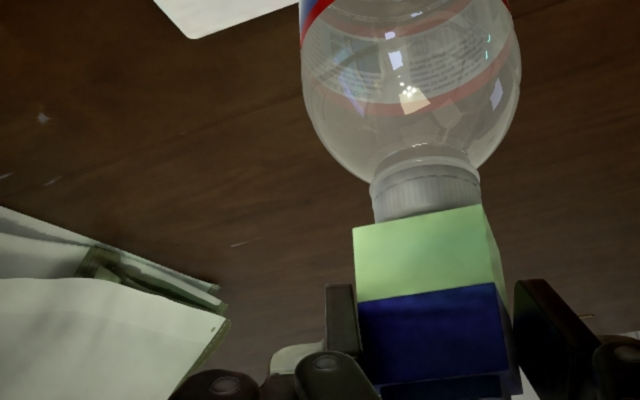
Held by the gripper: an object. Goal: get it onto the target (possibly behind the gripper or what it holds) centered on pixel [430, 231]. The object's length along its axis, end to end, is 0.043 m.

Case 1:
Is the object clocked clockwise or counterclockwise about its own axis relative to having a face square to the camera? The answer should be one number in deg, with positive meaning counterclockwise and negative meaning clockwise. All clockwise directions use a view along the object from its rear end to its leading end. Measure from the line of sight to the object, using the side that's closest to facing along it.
10
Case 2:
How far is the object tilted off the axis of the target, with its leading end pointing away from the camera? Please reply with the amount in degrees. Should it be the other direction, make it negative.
-1
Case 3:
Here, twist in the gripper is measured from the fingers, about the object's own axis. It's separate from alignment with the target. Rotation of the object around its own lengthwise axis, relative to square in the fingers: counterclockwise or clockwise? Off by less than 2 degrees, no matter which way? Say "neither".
Counterclockwise
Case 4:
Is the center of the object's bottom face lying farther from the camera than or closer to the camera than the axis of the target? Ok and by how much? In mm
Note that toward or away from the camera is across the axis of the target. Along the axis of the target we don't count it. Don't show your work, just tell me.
2.3 mm farther
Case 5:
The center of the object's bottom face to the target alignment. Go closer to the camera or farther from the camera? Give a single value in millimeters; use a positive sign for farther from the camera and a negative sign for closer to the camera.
-2.3
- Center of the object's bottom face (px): (429, 239)
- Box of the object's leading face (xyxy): [351, 202, 499, 268]
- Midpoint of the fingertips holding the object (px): (430, 313)
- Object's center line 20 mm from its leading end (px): (438, 314)
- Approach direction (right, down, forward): [-0.04, -0.88, 0.47]
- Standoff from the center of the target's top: 1.2 mm
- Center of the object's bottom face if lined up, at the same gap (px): (430, 235)
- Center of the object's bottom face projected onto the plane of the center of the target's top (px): (428, 235)
